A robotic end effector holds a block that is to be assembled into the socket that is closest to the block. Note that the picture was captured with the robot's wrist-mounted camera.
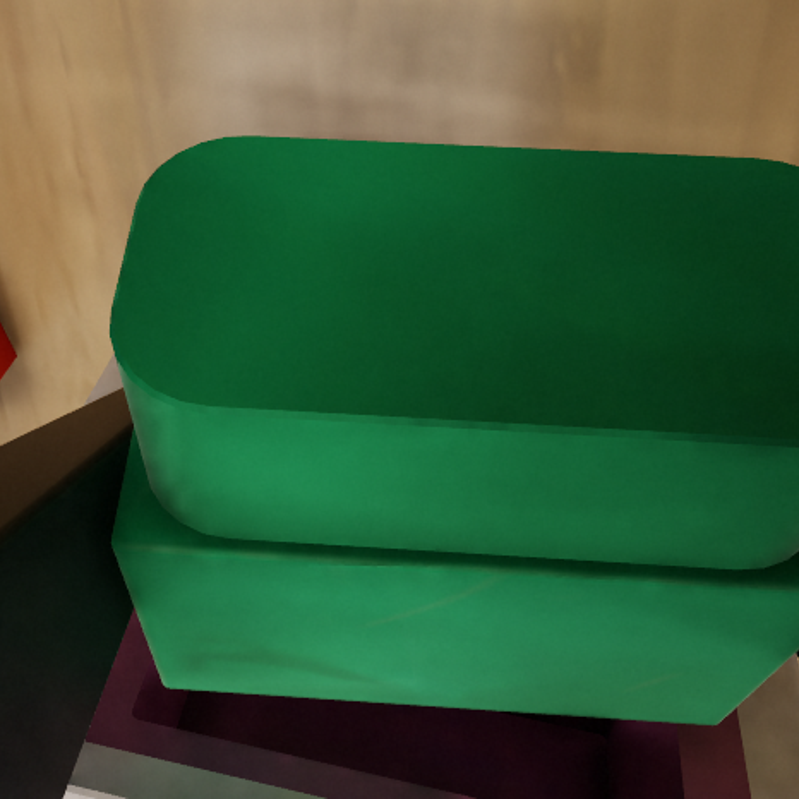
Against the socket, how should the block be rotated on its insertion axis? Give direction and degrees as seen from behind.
Clockwise 8°
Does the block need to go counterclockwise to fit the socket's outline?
No
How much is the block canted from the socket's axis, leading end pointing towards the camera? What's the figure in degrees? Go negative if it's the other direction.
-17
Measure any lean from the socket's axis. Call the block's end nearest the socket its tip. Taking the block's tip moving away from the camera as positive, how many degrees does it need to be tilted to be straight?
-17°
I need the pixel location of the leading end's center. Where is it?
x=436, y=575
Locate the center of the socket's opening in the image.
x=417, y=656
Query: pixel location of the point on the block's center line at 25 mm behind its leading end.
x=459, y=477
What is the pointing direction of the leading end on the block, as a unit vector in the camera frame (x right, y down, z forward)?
[0.00, 0.61, 0.79]
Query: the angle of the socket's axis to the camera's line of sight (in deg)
37
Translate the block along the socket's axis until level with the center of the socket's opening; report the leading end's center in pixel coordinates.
x=418, y=656
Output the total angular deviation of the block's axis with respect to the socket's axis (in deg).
17
